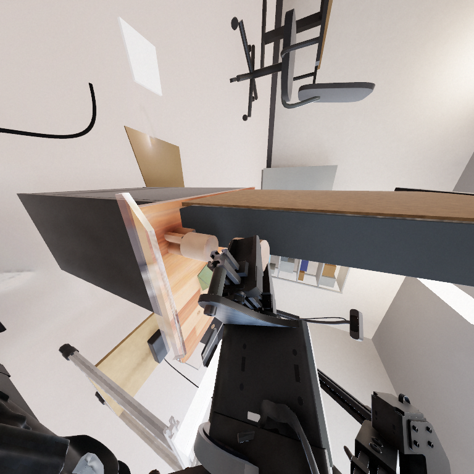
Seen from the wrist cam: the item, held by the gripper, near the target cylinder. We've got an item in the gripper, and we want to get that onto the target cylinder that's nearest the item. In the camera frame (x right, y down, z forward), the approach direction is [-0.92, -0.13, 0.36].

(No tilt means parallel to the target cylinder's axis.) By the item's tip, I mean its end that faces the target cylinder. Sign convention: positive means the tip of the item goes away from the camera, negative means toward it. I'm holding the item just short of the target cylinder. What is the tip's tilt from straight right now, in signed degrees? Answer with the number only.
15

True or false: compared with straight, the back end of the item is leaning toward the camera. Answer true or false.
true

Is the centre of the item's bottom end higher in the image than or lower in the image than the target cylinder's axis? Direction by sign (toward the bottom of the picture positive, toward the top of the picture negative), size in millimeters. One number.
-2

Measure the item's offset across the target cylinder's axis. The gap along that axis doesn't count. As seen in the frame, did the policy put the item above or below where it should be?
Above

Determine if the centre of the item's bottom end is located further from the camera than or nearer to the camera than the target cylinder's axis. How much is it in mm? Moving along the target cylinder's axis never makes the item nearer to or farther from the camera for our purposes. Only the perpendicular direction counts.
0 mm

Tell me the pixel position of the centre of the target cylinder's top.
(211,248)

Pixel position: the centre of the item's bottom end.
(235,251)

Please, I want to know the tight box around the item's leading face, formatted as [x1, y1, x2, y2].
[226, 237, 243, 265]

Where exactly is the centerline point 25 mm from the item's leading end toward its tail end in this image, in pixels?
(258,255)

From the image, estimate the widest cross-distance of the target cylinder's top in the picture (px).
28 px

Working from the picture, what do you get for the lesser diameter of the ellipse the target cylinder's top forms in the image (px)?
14 px

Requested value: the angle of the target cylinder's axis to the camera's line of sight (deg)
60 degrees

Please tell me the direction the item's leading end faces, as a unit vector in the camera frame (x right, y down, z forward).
[-0.81, -0.07, 0.58]

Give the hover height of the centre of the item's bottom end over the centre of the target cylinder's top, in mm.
28 mm

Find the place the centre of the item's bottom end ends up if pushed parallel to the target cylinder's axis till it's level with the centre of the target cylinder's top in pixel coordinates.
(212,247)
